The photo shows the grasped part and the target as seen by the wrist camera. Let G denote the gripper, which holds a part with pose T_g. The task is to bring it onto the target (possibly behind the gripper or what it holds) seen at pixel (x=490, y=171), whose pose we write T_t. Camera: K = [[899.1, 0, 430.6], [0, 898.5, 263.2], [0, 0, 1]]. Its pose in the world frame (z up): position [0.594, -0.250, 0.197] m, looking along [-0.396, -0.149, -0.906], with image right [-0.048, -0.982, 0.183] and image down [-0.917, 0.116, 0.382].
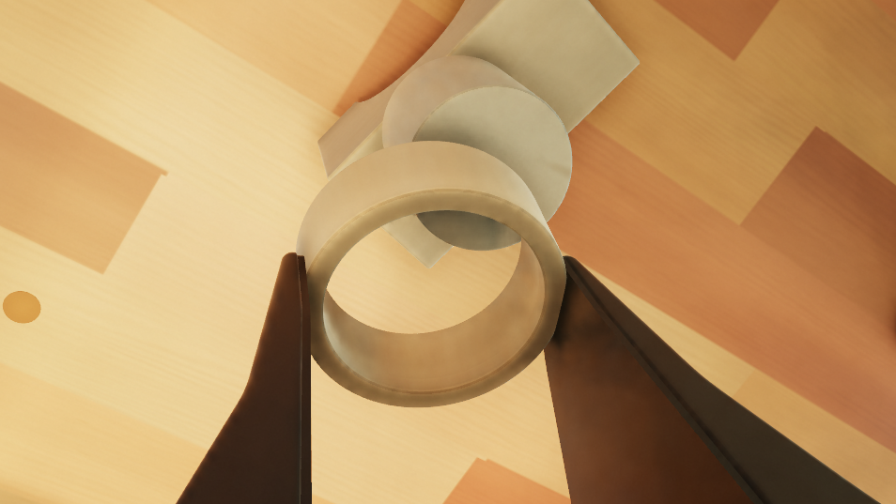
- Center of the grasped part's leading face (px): (421, 252)
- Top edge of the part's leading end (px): (424, 139)
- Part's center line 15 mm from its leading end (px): (435, 307)
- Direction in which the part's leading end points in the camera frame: [-0.15, -0.55, 0.82]
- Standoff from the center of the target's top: 0.007 m
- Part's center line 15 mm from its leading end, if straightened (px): (438, 290)
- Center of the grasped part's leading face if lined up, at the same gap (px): (501, 184)
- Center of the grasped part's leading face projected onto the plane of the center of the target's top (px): (414, 237)

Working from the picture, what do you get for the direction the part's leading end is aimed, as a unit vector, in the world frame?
[0.19, -0.04, -0.98]

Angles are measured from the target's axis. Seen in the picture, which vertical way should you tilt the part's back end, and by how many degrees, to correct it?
Up, 11°

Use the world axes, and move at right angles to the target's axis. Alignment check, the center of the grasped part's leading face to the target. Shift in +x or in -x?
+x

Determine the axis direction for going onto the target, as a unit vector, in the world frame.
[0.00, 0.00, -1.00]

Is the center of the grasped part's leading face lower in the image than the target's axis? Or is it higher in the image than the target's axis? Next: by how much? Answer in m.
Lower, 0.011 m

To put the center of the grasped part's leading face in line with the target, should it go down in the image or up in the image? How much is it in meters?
Up, 0.011 m

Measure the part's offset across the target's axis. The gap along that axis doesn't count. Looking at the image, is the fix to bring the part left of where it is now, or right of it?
The fix is to bring it right.

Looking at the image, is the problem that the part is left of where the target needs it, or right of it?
It's left of it.

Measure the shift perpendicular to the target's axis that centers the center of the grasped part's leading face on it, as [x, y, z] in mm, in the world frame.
[10.1, -13.5, 0.0]
